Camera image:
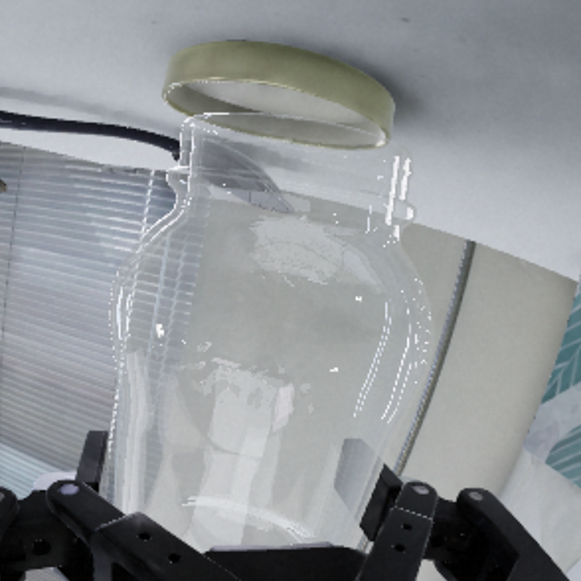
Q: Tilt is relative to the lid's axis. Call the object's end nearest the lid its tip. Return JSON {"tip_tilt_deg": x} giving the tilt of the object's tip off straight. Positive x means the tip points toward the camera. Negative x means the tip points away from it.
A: {"tip_tilt_deg": 4}
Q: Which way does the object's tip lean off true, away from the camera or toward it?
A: Toward
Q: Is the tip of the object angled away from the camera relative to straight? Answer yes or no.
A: no
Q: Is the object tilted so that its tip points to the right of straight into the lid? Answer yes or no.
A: no
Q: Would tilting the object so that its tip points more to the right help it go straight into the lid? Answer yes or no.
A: yes
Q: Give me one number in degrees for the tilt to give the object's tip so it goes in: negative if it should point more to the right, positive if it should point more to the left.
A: -4°
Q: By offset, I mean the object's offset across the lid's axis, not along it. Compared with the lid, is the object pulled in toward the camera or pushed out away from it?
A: Pulled in
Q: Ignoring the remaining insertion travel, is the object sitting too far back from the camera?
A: No.
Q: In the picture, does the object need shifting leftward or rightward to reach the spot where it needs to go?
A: It needs shifting leftward.
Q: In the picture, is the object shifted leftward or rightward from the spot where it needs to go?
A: It's shifted rightward.
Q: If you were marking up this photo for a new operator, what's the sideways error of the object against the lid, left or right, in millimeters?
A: Right, 6.6 mm
